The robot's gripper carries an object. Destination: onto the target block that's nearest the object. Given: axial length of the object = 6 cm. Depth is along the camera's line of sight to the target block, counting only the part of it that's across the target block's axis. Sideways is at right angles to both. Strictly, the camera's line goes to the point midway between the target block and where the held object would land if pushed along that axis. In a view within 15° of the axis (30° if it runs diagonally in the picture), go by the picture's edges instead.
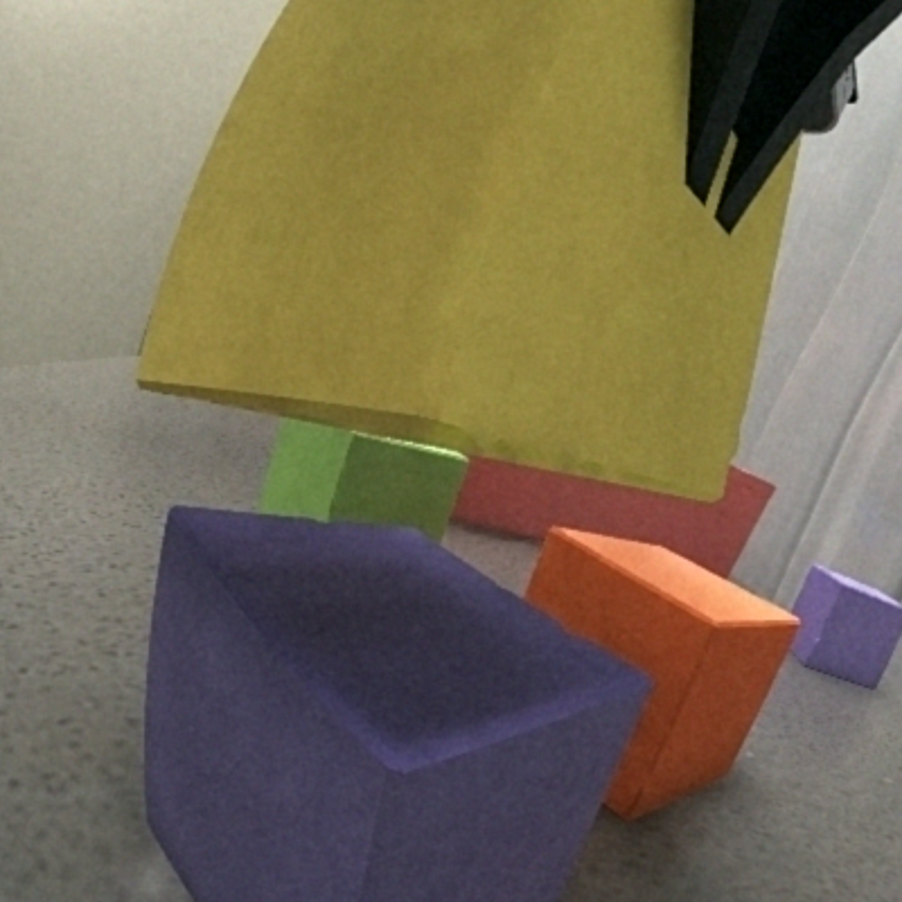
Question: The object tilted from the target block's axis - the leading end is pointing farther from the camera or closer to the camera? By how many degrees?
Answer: closer, 8 degrees
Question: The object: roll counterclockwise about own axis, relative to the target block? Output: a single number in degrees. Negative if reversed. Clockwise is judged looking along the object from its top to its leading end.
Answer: +1
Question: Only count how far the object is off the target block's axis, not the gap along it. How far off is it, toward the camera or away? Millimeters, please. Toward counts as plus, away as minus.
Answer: +4.9 mm
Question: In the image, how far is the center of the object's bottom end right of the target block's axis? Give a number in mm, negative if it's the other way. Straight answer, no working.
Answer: -3.9
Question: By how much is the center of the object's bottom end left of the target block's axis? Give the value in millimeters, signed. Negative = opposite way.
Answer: +3.9
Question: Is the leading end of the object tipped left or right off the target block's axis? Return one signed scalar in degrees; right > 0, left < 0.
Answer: +9
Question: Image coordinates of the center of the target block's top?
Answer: [406, 597]
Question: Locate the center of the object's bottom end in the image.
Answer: [425, 443]
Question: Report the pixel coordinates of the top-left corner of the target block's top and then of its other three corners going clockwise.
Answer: [166, 501], [415, 525], [660, 678], [397, 769]
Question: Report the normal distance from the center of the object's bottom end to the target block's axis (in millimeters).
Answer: 6.2 mm
